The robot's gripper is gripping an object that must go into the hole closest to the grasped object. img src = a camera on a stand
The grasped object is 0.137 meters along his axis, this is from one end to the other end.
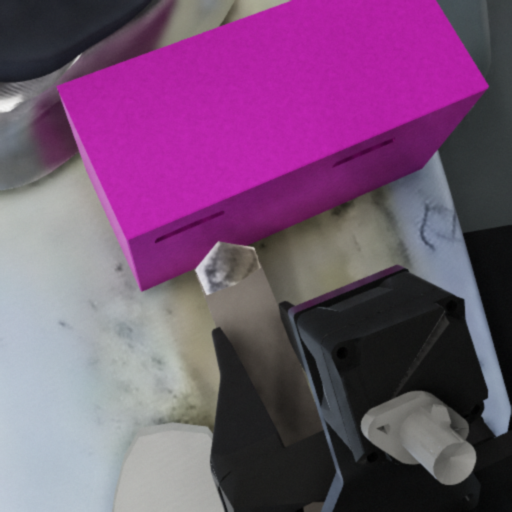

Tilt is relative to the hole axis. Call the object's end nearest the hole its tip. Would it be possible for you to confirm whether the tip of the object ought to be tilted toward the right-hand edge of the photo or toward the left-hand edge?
It ought to be tilted toward the left-hand edge.
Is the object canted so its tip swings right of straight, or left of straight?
Right
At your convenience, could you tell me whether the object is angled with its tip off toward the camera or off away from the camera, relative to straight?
Toward
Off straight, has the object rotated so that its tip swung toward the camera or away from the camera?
Toward the camera
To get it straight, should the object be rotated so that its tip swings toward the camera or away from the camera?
Away from the camera
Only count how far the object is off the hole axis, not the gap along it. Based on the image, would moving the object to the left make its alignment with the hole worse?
No
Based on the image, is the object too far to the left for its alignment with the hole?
No
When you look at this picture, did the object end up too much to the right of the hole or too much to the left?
right
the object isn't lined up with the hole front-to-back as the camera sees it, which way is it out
back, away from the camera
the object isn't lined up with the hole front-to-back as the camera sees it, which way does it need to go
forward, toward the camera
